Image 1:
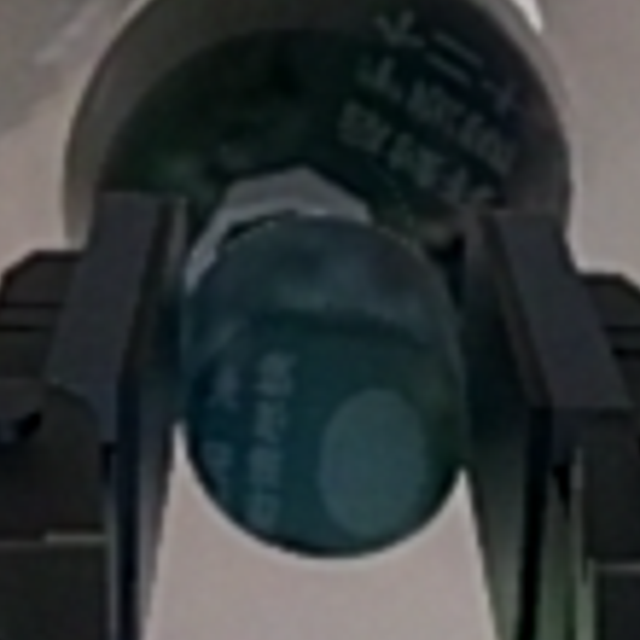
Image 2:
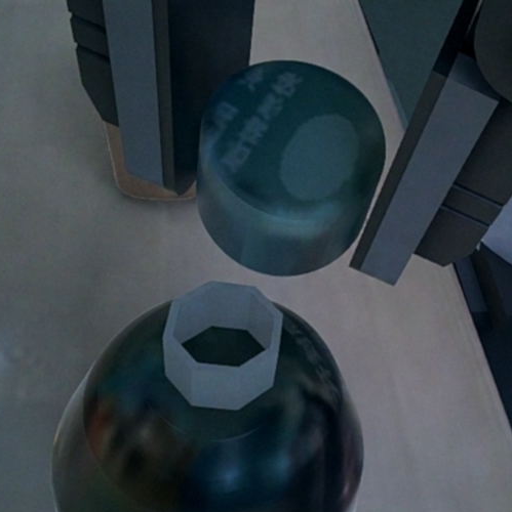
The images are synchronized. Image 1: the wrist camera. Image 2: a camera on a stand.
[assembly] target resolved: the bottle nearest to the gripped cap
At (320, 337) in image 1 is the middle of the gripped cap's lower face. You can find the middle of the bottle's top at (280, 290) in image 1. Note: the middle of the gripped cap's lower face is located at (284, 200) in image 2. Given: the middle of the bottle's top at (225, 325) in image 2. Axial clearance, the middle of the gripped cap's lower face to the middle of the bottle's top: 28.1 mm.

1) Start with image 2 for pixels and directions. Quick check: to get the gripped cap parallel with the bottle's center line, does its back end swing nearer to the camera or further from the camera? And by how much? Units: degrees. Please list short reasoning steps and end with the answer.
Leading end at (284, 200)
10 mm back along its center line: (291, 160)
If it were straight, that would be at (291, 145)
The difference has a component of 13.0 px nearer to the camera
At about 5.09 px/mm, that's 13.0 / 5.09 = 2.6 mm
Its back end leans asin(2.6 / 10) = 15° that way, so its leading end points further from the camera
Final answer: further, 15°
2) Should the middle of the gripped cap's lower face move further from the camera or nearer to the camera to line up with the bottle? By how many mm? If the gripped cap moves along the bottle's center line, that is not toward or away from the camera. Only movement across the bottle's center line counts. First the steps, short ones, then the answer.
Image 2: leading end at (284, 200), bottle at (225, 325)
Image 1: leading end at (320, 337), bottle at (280, 290)
Let g be the gap along the axis, d the offset away from image 2's camera, and s the offset to the right in image 2
s ≈ 7.0 mm
In image 2 it looks 17.8 mm out along the axis: 0.58 g + 0.82 d - 0.04 s = 17.8
In image 1 it looks 2.7 mm out along the axis: 0.3 g - 0.79 d - 0.54 s = 2.7
Solving: g = 27.8 mm, d = 2.4 mm
Final answer: nearer, 2.4 mm
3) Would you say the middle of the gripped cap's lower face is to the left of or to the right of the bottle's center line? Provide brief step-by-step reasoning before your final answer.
Leading end at (284, 200), bottle at (225, 325)
Gap along the axis ≈ 28.1 mm
Pushed straight on, it lands at (268, 317)
Its miss has a component of 42.4 px to the right
Scale that way ≈ 6.05 px/mm
Offset = 42.4 / 6.05 = 7.0 mm
Final answer: right
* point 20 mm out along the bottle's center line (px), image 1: (260, 353)
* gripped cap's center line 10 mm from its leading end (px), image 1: (323, 404)
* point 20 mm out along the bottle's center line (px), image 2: (229, 246)
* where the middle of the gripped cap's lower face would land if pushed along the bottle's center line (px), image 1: (339, 250)
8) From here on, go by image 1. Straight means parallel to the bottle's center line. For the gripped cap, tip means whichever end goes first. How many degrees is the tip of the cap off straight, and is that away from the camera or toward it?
12°, toward the camera
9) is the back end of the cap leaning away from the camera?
yes
